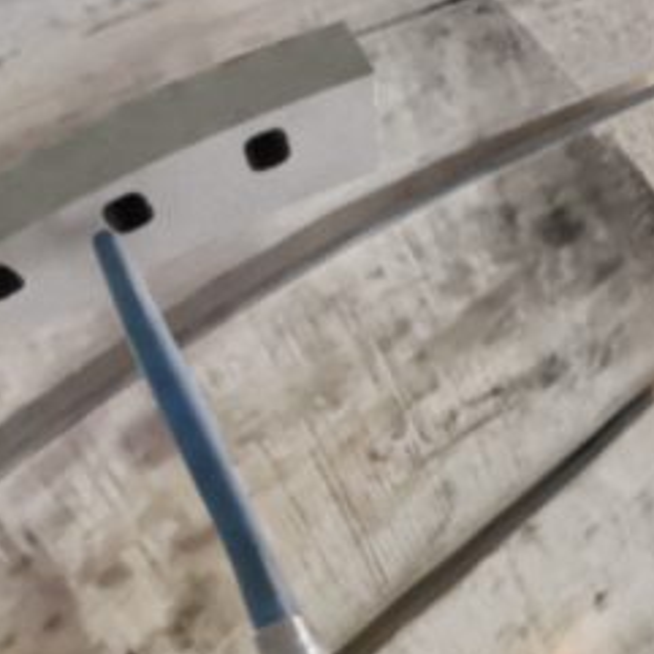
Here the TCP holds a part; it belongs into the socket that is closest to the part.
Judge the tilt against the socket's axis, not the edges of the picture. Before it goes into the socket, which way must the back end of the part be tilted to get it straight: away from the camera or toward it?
The back end must be tilted 12° away from the camera.
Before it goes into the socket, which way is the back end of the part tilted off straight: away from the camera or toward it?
The back end is tilted 12° toward the camera.
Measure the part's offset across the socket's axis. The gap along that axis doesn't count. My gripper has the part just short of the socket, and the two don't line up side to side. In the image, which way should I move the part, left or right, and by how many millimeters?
Right, 7 mm
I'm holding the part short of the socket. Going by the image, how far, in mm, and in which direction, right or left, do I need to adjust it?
7 mm, right
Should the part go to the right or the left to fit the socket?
It should go to the right.
